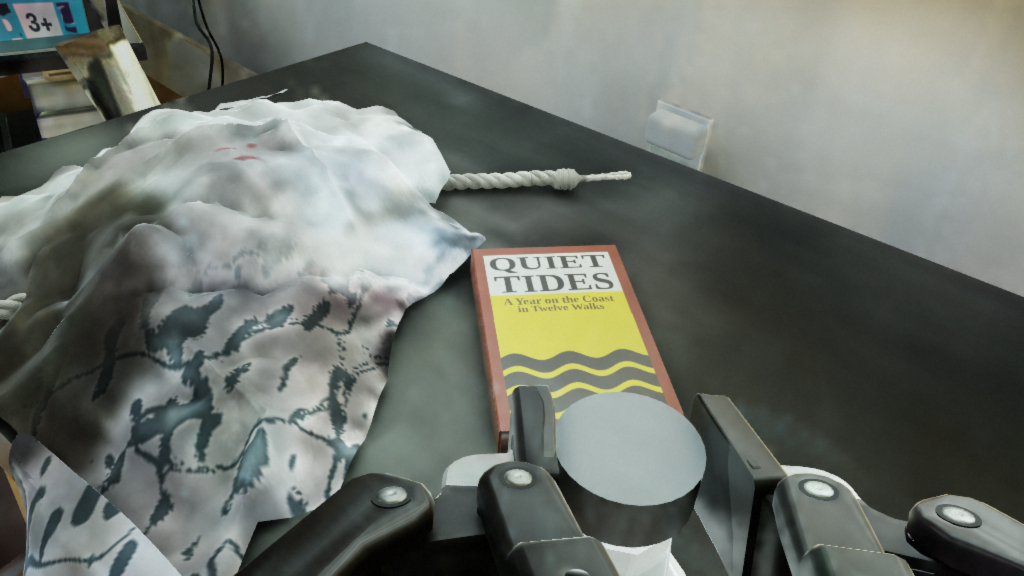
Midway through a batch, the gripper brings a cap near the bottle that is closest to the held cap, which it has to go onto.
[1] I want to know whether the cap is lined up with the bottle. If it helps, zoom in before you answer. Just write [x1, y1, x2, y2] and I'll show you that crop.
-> [470, 336, 710, 576]
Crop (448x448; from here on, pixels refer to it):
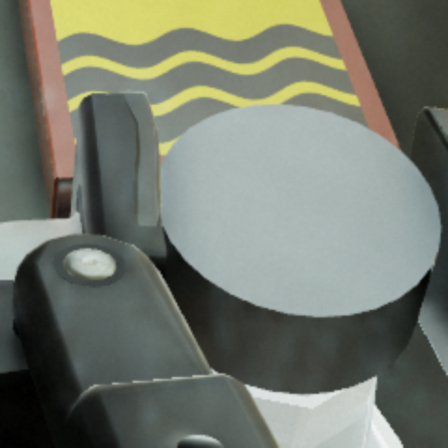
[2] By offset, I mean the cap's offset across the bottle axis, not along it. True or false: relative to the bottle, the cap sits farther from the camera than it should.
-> False
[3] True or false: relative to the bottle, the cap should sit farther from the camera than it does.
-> True
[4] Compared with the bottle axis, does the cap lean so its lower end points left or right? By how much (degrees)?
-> 1° right
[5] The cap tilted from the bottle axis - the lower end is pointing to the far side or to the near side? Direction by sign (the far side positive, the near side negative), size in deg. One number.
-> 0
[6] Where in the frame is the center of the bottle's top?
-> (276, 316)
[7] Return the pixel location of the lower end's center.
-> (281, 279)
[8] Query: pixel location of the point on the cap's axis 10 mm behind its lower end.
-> (294, 215)
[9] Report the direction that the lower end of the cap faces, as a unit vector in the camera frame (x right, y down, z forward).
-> [-0.06, 0.81, 0.58]
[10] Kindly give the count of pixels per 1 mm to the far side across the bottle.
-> 6.9
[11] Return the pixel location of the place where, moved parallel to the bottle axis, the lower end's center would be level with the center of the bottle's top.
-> (267, 339)
